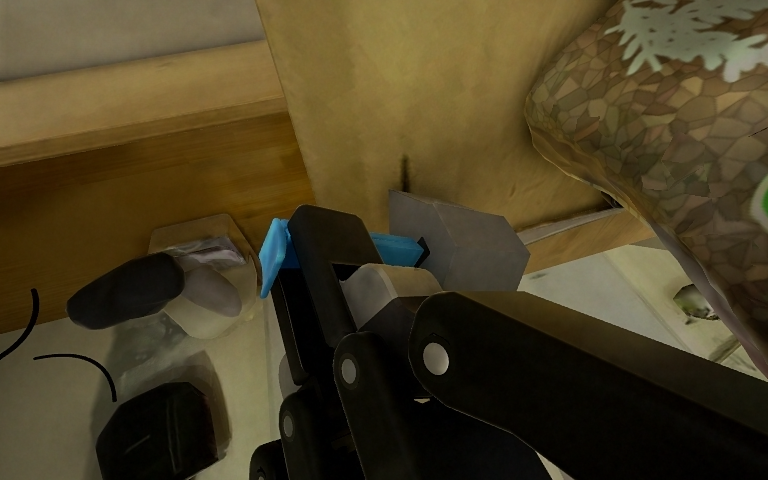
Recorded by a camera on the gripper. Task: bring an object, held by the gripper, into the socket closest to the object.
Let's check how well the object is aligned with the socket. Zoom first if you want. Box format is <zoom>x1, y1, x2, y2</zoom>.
<zoom>360, 200, 460, 300</zoom>
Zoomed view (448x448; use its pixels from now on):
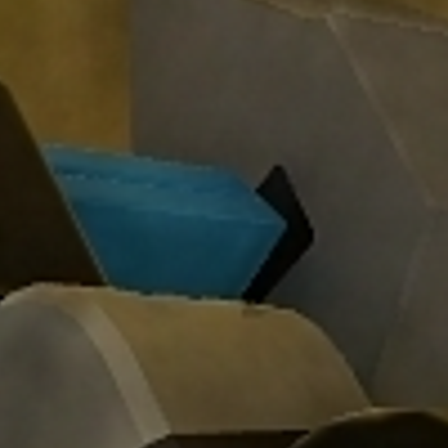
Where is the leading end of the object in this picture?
(225, 256)
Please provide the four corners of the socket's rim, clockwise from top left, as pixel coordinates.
(279, 159), (316, 238), (234, 333), (202, 256)
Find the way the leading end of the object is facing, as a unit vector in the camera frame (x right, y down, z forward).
[0.71, 0.09, 0.70]
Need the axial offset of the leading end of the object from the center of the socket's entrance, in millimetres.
3.2 mm
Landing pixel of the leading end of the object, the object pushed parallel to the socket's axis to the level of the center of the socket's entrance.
(255, 258)
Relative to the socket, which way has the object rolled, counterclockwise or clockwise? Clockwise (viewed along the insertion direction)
counterclockwise
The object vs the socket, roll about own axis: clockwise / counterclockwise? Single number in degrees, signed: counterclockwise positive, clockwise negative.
14
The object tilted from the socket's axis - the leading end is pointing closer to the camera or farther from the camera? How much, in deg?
farther, 13°
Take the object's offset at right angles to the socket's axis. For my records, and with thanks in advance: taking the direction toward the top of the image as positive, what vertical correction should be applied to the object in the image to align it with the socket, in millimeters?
+1.0 mm
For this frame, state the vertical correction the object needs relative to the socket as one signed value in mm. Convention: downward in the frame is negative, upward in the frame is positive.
+1.0 mm
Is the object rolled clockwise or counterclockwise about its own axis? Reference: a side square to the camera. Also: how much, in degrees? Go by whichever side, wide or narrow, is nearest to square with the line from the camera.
clockwise, 35°
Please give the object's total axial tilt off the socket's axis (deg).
13°
